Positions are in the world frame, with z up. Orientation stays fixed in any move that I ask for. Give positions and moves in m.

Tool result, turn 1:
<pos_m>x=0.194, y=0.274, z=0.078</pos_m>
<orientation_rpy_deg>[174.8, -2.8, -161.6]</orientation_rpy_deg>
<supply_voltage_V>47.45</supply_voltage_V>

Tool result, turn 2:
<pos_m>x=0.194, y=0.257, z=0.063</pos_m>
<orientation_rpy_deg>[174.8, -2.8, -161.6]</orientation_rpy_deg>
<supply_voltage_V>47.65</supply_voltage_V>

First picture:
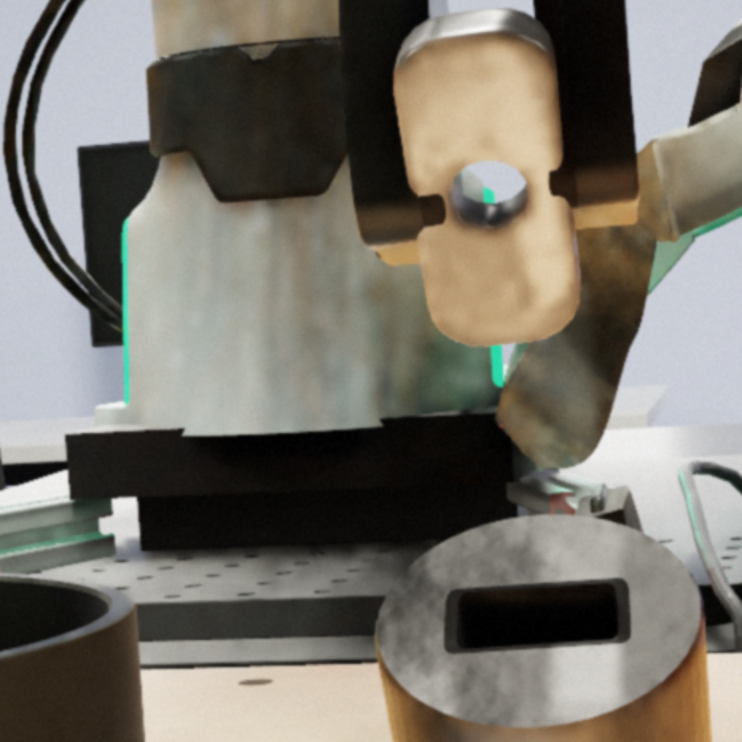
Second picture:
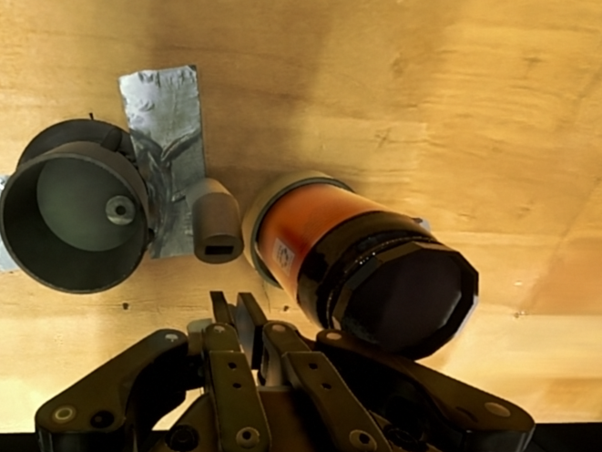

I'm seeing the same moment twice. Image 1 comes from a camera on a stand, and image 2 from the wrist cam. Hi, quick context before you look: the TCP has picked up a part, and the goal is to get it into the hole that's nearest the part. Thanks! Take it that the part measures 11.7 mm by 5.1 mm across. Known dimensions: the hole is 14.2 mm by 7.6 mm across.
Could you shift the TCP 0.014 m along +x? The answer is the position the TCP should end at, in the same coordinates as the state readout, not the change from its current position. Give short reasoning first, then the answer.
Now at x=0.194, y=0.257, z=0.063
Move by x=0.014, y=0.000, z=0.000
x: 0.194 + 0.014 = 0.208
y: 0.257 + 0.000 = 0.257
z: 0.063 + 0.000 = 0.063
Answer: x=0.208, y=0.257, z=0.063
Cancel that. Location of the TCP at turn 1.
x=0.194, y=0.274, z=0.078
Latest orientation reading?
[174.8, -2.8, -161.6]
